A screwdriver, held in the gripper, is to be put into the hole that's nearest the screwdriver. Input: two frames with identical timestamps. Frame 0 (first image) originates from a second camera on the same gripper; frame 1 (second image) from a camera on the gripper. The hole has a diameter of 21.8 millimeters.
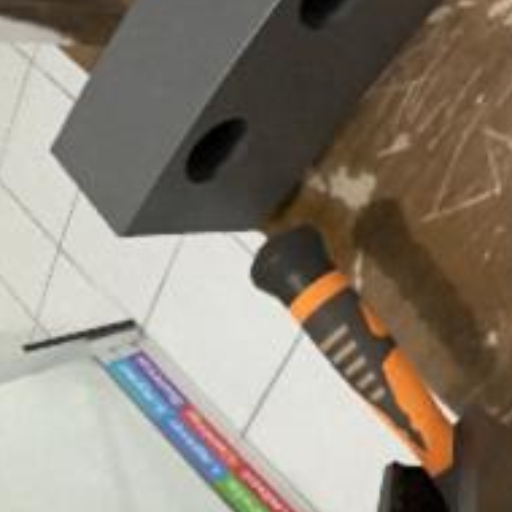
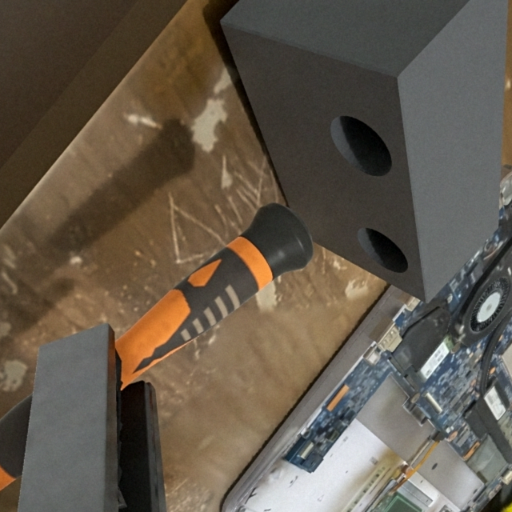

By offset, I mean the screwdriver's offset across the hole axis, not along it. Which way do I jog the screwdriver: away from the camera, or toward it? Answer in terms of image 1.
away

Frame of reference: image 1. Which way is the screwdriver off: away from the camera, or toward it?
toward

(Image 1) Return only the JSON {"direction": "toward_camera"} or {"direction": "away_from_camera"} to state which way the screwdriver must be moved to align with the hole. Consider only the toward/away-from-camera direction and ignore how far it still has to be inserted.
{"direction": "away_from_camera"}

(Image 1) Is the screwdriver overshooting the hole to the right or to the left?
left

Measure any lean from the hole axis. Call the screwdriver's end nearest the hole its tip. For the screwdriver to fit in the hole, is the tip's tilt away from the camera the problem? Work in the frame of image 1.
No

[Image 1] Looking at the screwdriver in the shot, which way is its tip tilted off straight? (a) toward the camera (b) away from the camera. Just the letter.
a
